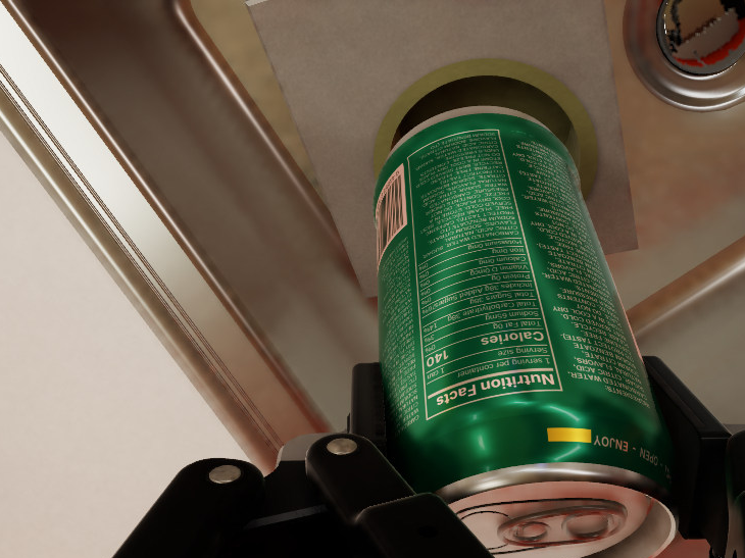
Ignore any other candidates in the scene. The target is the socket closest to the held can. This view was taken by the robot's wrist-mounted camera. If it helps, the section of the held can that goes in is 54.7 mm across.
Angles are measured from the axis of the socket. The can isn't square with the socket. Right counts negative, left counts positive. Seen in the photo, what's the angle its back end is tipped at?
-8°
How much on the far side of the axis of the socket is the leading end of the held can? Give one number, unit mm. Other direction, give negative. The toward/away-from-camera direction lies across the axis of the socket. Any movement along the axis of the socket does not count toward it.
-12.4
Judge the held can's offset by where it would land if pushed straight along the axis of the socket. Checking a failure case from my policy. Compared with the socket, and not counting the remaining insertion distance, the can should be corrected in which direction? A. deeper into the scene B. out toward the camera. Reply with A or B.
A
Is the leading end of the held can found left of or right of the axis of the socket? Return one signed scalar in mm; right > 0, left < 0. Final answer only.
-3.1
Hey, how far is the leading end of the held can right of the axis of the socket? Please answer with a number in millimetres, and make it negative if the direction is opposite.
-3.1
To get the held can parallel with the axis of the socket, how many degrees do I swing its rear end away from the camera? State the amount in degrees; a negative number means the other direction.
-10
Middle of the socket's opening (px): (482, 166)
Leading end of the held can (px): (471, 184)
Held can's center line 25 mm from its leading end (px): (483, 248)
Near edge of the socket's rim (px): (485, 75)
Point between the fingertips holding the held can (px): (499, 389)
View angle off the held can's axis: 41 degrees
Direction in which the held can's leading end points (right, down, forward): [-0.01, -0.74, 0.67]
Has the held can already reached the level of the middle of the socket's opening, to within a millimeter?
No
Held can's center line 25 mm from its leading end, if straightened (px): (469, 234)
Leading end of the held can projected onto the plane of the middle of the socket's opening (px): (473, 130)
